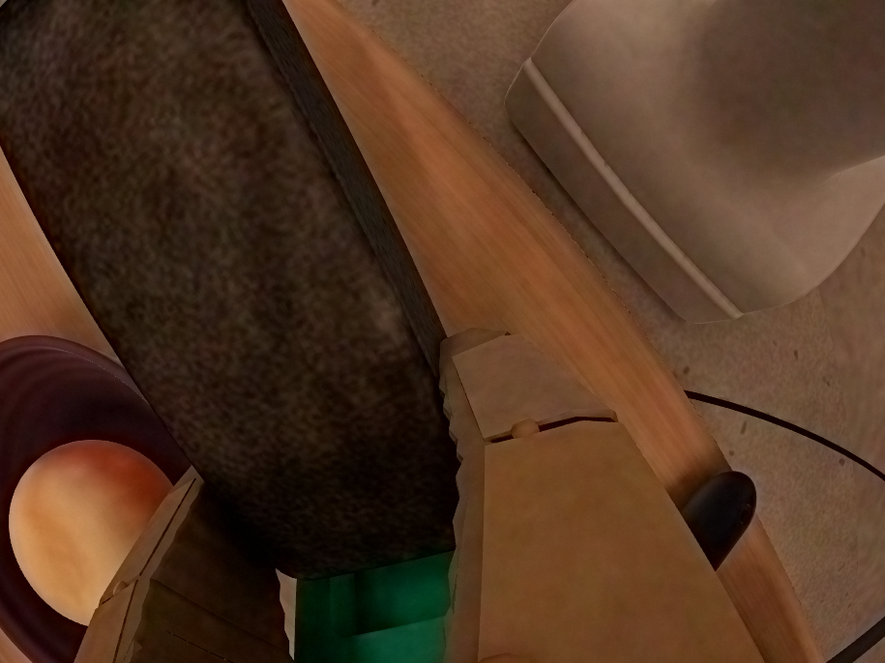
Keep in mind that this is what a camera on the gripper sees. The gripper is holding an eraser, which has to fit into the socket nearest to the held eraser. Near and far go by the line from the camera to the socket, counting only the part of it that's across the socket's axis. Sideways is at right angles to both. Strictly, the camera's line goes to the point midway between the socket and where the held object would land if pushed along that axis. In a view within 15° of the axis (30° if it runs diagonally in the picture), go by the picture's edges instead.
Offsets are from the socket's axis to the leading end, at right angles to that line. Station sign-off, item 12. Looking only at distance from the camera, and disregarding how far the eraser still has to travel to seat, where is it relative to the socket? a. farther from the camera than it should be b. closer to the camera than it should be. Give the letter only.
a

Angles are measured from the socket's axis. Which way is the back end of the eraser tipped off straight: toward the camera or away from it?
The back end is tipped away from the camera.

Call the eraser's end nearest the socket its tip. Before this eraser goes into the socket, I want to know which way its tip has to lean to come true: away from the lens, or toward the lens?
Away from the lens

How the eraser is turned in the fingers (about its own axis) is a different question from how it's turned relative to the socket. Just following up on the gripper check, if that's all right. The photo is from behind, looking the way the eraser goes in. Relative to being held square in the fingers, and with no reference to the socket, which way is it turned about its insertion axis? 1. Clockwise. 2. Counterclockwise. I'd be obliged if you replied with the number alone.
1

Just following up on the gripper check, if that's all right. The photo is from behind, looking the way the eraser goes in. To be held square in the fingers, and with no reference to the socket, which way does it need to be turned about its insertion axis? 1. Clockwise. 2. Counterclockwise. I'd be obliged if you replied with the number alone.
2

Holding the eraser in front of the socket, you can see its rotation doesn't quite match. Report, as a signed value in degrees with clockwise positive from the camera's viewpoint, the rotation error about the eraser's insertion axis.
+6 degrees

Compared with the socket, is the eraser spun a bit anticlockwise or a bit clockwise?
clockwise

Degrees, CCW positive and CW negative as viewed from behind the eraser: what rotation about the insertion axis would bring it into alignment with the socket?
6°

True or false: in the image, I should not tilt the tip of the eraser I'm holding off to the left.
False

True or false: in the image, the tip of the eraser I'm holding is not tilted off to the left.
True

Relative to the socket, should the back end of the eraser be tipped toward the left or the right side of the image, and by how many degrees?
Toward the right side, 2 degrees
